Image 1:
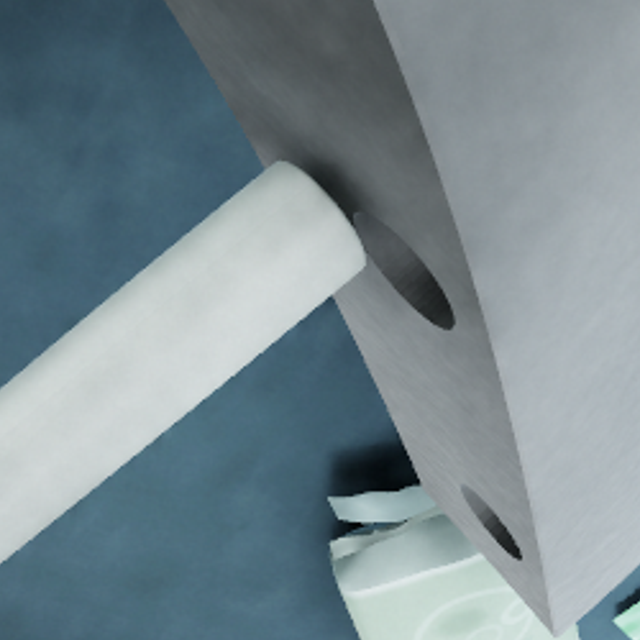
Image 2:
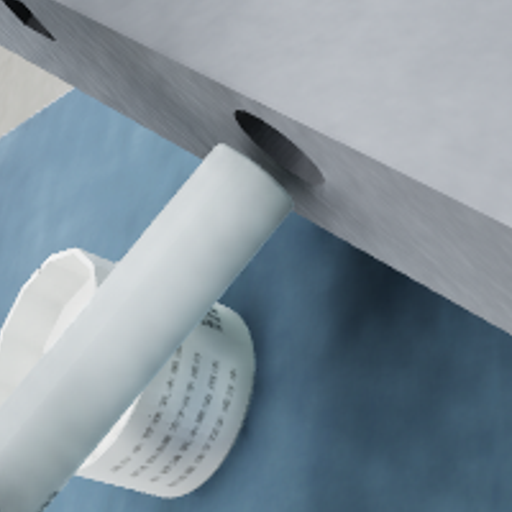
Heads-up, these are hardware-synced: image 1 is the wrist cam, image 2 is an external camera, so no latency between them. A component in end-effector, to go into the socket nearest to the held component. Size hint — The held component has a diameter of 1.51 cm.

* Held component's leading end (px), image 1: (323, 212)
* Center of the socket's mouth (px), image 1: (403, 271)
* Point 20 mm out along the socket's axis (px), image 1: (272, 384)
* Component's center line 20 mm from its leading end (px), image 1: (187, 323)
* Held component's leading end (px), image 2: (256, 174)
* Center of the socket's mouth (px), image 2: (279, 148)
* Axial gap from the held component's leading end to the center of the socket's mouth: 3 mm
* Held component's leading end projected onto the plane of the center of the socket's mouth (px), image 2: (268, 159)
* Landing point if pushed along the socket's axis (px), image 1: (341, 196)
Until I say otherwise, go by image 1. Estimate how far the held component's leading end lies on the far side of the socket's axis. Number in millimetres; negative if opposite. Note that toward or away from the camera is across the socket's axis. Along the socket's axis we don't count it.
-1
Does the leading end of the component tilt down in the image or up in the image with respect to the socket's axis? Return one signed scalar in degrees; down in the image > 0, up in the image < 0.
1
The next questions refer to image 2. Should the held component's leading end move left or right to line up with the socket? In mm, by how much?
0 mm
